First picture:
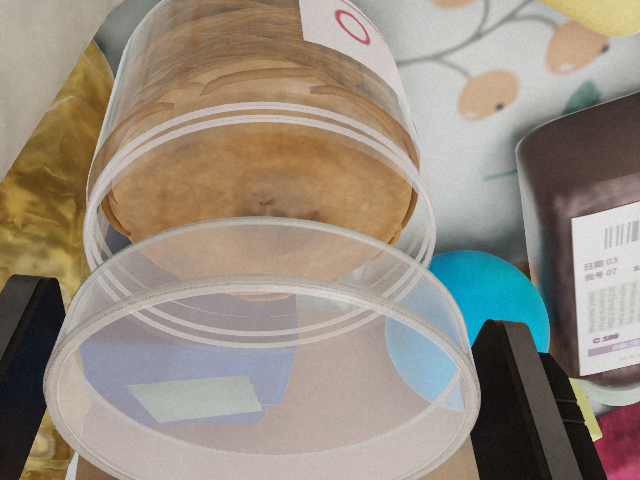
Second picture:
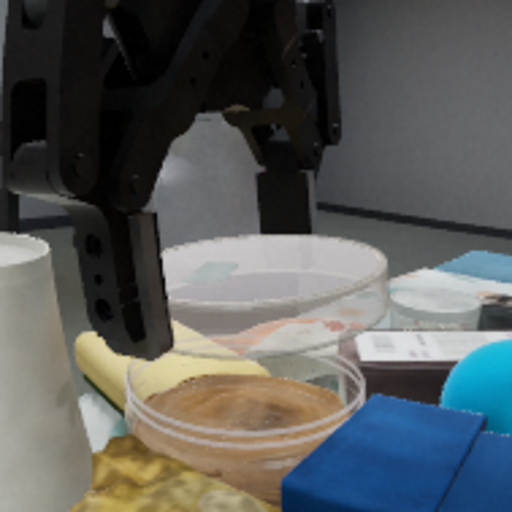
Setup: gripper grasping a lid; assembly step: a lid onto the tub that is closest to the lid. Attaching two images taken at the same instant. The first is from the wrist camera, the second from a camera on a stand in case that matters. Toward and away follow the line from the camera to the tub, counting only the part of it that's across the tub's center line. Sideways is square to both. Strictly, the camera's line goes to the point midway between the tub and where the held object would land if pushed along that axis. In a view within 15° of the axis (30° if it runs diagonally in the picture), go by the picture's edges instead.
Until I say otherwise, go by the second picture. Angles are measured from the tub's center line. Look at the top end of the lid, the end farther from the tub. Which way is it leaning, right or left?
Left
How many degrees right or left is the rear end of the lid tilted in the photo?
6° left.
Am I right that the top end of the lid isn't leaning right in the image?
Yes
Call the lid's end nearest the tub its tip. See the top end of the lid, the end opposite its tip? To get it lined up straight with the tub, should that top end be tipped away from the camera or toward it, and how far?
Away from the camera, 2 degrees.
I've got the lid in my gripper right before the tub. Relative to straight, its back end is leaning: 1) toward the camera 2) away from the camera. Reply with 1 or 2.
1
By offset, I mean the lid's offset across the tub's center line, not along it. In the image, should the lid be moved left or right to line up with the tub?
Left
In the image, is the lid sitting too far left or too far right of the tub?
Right
